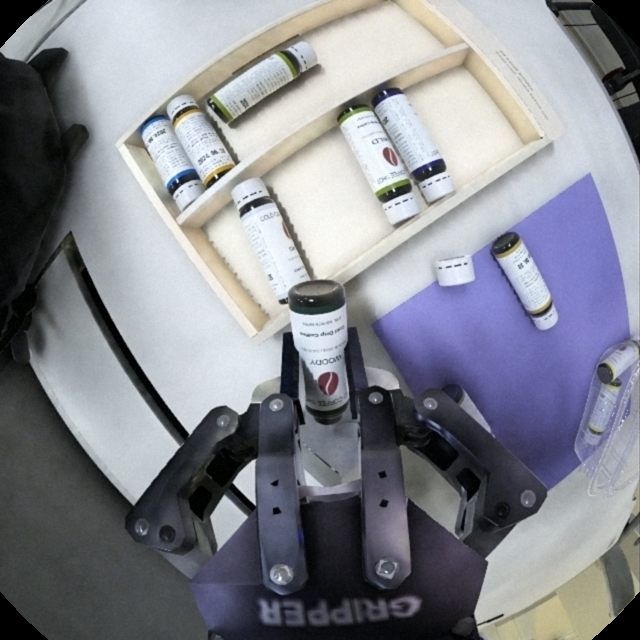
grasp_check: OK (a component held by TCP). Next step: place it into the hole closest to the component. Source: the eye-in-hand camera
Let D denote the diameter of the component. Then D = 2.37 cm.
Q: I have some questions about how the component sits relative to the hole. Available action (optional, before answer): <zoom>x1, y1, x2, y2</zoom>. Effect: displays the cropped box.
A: <zoom>230, 230, 500, 500</zoom>
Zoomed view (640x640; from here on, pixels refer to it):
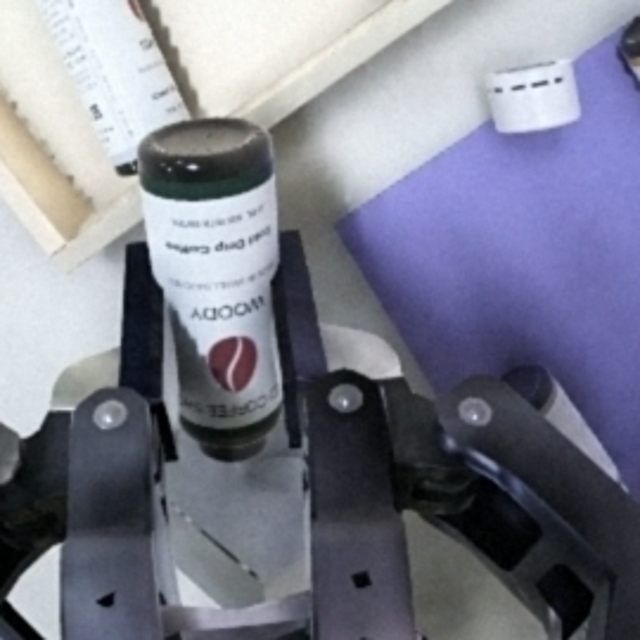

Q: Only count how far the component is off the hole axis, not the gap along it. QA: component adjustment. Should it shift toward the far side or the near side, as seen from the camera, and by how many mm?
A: Far side, 6.3 mm

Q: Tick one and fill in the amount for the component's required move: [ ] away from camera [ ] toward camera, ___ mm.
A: Away from camera, 6.3 mm

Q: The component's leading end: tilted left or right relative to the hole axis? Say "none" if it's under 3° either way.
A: none

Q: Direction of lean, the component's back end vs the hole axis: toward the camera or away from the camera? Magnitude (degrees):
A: 3° away

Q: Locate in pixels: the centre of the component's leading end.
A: (232, 436)

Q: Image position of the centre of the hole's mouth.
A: (282, 449)

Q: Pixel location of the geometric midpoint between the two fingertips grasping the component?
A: (217, 268)

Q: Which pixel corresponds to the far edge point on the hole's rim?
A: (278, 413)

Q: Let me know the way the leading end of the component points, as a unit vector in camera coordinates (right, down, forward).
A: [0.09, 0.90, 0.43]

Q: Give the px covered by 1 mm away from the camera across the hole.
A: 3.1

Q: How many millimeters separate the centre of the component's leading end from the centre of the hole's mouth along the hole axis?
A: 13.2 mm

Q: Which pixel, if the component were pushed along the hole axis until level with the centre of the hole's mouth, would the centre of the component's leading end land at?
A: (237, 473)

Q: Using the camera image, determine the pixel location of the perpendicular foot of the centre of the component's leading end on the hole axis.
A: (280, 412)
